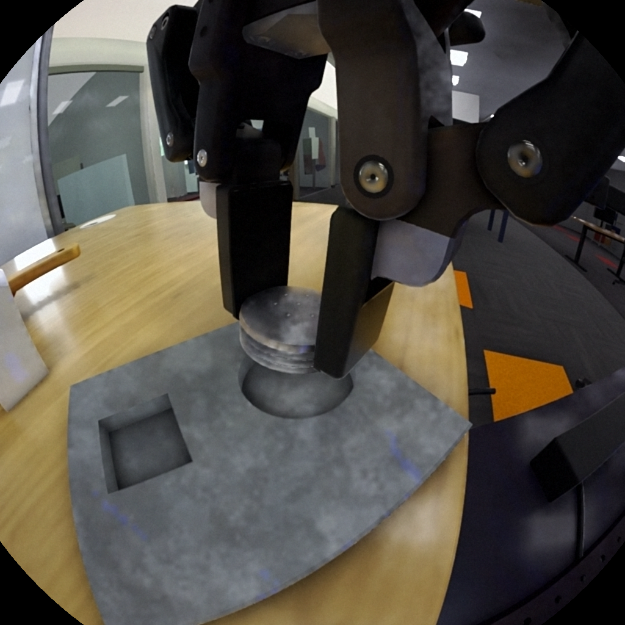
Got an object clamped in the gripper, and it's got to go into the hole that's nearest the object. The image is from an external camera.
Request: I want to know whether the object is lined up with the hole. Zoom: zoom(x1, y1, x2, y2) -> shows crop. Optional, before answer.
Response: zoom(200, 260, 410, 470)
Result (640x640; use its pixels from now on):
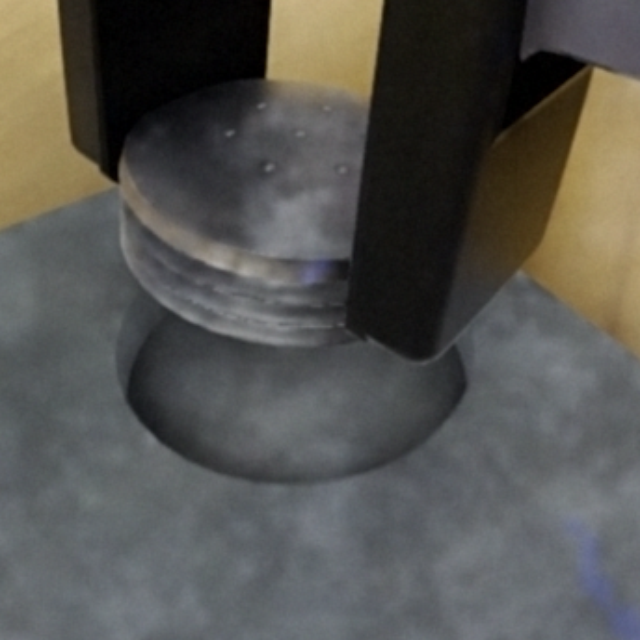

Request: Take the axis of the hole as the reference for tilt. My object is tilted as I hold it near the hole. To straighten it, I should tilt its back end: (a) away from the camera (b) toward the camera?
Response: b

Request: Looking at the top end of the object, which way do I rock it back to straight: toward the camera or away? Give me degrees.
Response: Toward the camera, 1.6°

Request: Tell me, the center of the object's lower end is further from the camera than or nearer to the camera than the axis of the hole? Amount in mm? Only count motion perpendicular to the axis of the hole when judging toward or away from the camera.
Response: 2 mm further

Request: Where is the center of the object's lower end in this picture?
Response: (285, 232)

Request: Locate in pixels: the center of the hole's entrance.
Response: (294, 335)

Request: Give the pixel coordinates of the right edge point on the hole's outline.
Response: (471, 325)

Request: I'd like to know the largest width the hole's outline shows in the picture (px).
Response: 359

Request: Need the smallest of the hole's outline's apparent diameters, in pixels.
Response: 256

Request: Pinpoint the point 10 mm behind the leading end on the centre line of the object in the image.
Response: (298, 139)

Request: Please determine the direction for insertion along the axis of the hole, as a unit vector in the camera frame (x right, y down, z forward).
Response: [-0.01, 0.84, 0.55]

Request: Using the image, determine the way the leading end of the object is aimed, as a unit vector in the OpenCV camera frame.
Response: [-0.14, 0.85, 0.51]

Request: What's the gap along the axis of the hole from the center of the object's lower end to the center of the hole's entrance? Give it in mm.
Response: 12 mm

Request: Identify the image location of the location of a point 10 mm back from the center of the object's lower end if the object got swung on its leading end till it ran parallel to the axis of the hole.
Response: (282, 141)

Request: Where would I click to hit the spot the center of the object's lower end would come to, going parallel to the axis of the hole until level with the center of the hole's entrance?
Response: (290, 322)

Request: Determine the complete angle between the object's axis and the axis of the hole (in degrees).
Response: 8.3
